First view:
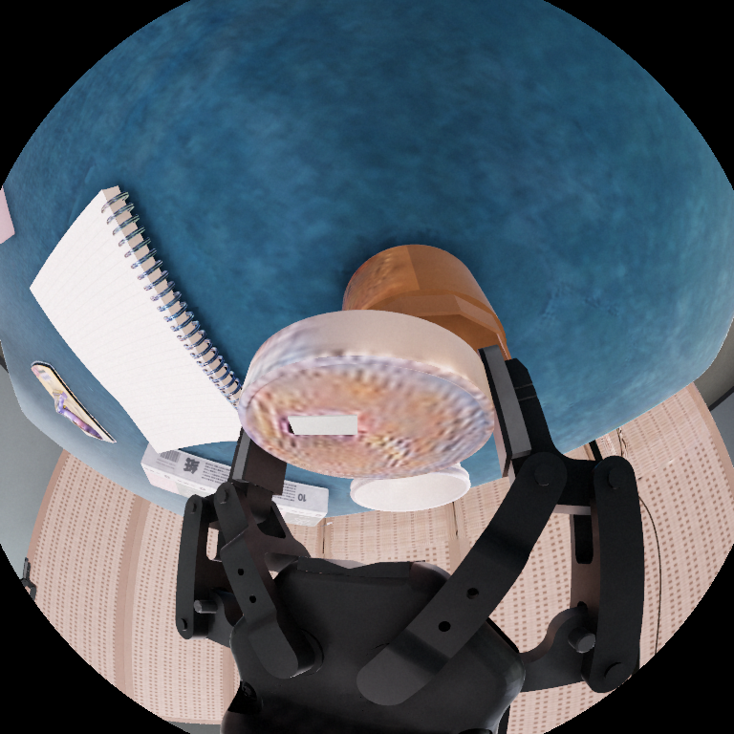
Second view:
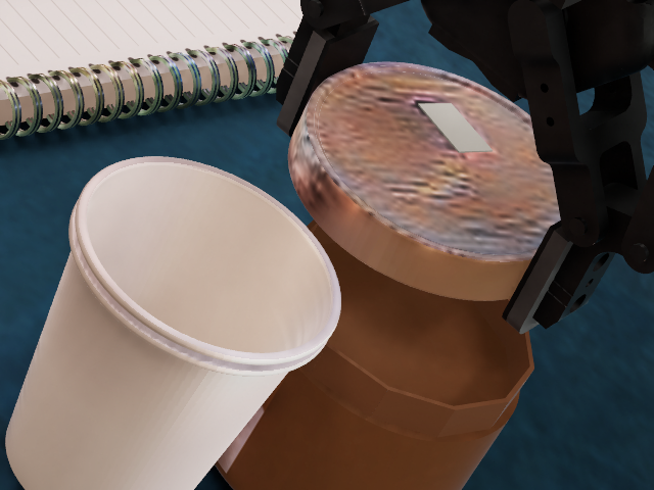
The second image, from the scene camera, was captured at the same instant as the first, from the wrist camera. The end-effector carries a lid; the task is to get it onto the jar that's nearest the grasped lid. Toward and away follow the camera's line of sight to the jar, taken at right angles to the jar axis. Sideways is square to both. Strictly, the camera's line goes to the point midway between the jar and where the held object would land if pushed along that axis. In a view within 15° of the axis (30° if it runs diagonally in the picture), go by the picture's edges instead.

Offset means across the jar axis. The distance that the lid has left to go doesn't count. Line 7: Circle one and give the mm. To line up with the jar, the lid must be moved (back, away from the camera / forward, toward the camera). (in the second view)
Forward, toward the camera, 25 mm
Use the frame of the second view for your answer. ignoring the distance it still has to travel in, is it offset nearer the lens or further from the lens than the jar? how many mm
further from the lens, 25 mm
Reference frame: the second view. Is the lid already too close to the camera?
No
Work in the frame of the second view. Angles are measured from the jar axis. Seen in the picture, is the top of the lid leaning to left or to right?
left
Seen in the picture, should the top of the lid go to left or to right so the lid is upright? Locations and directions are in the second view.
right
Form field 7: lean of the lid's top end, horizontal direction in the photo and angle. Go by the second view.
Left, 5°
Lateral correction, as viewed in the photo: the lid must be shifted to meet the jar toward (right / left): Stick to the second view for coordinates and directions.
Right
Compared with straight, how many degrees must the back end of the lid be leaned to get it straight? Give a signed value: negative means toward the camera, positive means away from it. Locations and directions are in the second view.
+3°
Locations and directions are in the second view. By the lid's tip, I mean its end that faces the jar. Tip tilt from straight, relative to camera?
3° away from the camera.
